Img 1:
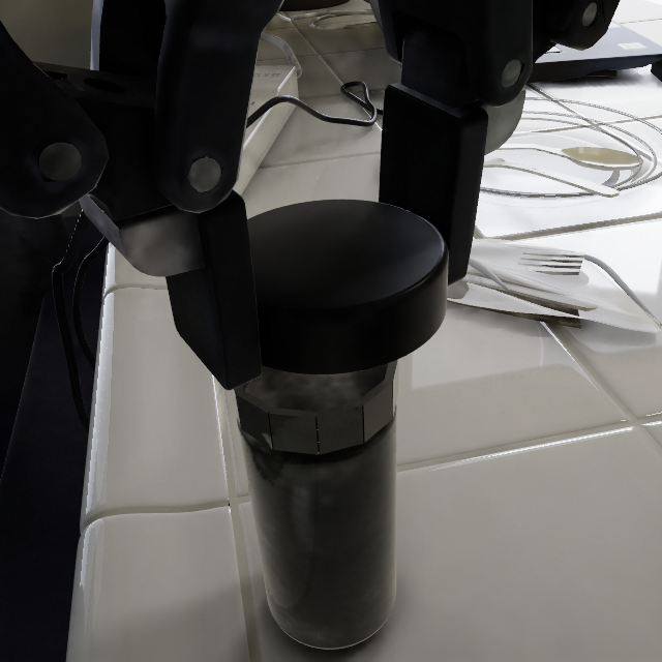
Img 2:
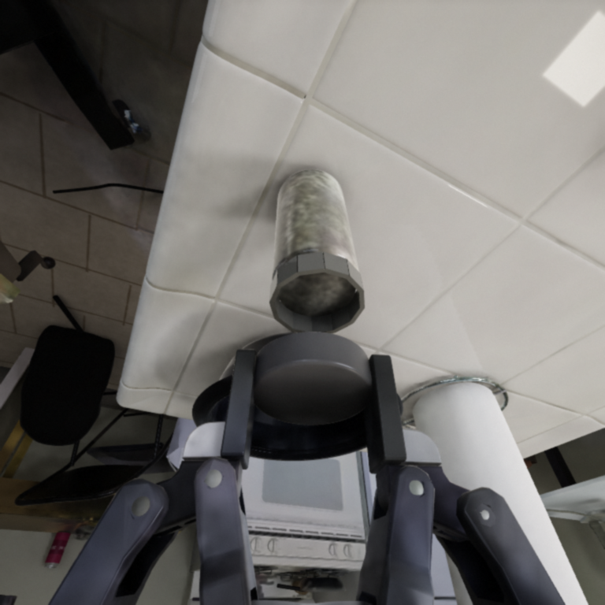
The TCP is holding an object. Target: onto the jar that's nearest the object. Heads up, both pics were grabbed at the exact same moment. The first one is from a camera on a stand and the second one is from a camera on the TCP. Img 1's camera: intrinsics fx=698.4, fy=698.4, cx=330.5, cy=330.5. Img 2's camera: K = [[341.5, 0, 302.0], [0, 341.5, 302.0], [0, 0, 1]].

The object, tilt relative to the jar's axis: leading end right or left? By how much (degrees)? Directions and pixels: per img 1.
right, 1°
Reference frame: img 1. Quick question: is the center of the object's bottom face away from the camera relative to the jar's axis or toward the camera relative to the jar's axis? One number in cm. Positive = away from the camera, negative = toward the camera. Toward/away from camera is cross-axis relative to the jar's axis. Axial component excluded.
-1.2
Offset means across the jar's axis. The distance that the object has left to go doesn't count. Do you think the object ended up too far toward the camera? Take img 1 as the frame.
Yes
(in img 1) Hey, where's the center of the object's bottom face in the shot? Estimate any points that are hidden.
(331, 305)
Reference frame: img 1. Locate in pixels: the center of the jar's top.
(312, 360)
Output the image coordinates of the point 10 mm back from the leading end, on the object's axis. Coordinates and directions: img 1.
(327, 261)
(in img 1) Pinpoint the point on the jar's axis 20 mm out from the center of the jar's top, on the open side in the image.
(306, 285)
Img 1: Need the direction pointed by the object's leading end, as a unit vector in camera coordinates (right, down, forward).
[0.07, 0.82, 0.57]
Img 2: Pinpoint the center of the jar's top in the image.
(317, 305)
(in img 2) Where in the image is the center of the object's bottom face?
(311, 368)
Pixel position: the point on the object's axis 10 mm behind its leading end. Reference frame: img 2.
(311, 390)
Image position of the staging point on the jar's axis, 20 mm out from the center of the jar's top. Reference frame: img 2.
(320, 344)
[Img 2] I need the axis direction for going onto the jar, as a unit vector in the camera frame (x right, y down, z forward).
[-0.02, -0.72, 0.69]
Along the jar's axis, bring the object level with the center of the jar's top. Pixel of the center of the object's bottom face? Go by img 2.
(309, 325)
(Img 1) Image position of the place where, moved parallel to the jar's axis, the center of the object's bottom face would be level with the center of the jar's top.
(336, 391)
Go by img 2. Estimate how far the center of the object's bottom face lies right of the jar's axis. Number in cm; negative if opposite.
-0.4
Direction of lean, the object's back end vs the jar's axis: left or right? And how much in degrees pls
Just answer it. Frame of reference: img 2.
left, 1°
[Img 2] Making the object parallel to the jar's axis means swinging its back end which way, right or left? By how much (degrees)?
right, 1°
